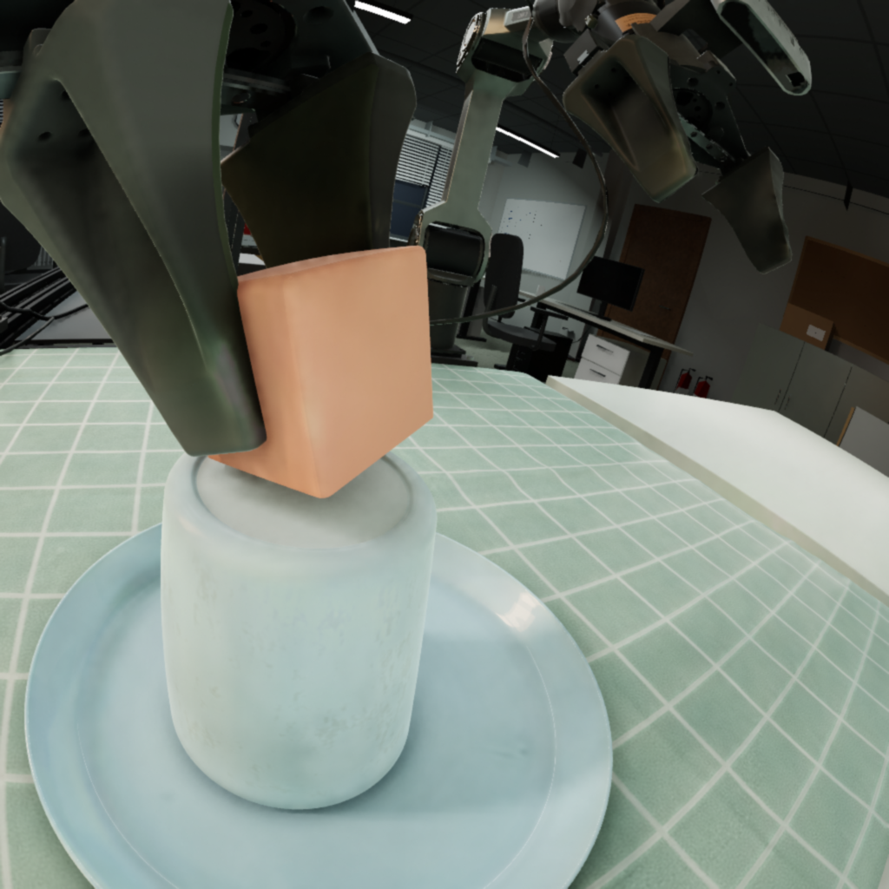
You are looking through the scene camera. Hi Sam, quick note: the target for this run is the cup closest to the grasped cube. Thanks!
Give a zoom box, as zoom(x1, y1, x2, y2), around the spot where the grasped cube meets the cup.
zoom(0, 170, 510, 680)
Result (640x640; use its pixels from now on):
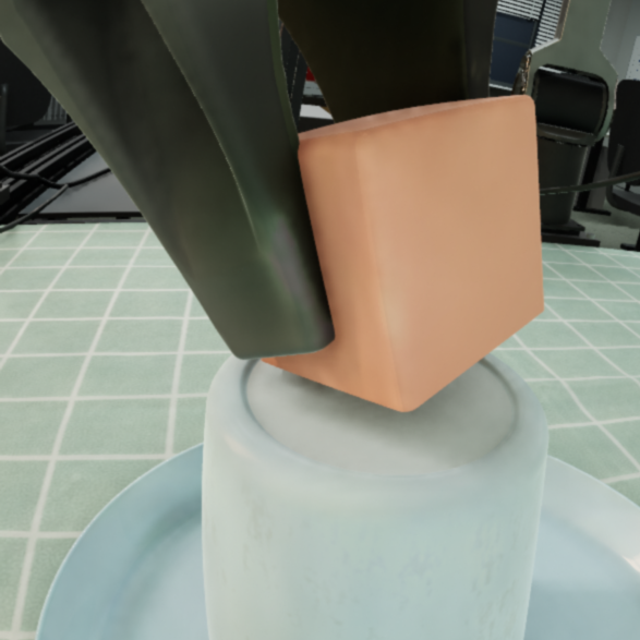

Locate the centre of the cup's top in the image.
(380, 388)

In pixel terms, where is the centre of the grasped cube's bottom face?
(402, 332)

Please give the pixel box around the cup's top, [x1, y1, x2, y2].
[211, 316, 547, 506]

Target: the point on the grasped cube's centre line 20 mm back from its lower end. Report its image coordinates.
(382, 208)

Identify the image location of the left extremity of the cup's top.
(216, 366)

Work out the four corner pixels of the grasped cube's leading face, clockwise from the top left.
(253, 358), (399, 283), (554, 307), (408, 414)

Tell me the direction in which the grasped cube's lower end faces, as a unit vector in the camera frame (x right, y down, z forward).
[0.06, 0.90, 0.44]

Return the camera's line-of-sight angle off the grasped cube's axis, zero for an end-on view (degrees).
67

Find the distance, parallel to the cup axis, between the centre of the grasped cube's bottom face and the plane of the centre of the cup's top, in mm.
9 mm

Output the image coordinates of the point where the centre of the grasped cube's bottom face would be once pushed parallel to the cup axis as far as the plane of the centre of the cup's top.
(396, 382)

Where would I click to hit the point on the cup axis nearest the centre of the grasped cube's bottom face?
(386, 337)

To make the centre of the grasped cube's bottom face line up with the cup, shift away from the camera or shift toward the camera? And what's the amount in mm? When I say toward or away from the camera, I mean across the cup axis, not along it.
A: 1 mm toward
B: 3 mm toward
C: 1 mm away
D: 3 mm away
B

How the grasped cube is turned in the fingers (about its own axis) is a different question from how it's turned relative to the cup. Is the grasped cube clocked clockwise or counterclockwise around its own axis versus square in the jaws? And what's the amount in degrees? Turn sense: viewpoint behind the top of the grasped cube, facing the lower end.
5° clockwise

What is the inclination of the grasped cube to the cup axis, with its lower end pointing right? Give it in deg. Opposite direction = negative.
17
